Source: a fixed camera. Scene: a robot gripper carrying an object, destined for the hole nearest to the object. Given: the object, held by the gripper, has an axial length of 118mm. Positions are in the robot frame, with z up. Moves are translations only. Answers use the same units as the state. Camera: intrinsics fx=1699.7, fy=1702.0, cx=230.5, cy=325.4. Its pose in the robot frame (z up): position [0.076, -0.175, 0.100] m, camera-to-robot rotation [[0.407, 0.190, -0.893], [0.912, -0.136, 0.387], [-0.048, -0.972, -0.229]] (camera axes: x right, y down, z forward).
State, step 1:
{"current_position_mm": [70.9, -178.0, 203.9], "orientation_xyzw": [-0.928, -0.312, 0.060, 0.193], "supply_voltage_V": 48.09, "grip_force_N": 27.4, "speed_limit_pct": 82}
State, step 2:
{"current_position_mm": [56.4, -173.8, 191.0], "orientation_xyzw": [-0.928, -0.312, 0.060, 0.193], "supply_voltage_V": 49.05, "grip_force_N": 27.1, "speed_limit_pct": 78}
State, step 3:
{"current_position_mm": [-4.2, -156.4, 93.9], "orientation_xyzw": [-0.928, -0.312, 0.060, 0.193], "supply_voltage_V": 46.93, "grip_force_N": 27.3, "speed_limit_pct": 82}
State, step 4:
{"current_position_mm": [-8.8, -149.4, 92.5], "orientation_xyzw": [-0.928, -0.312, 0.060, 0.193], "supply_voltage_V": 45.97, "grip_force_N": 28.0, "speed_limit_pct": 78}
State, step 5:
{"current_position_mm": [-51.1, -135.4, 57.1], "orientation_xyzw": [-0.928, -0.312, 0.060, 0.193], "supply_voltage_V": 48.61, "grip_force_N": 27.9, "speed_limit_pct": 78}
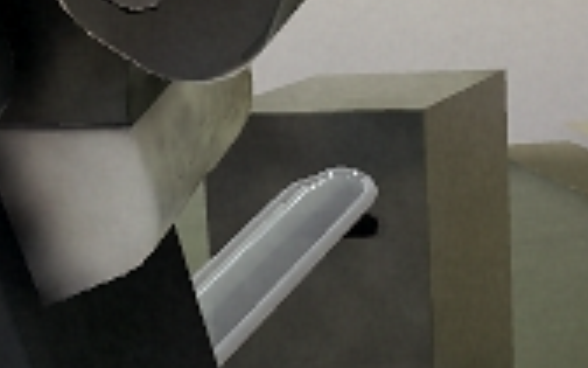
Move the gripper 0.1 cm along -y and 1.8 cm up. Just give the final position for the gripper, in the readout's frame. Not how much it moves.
[-51.1, -136.4, 75.1]
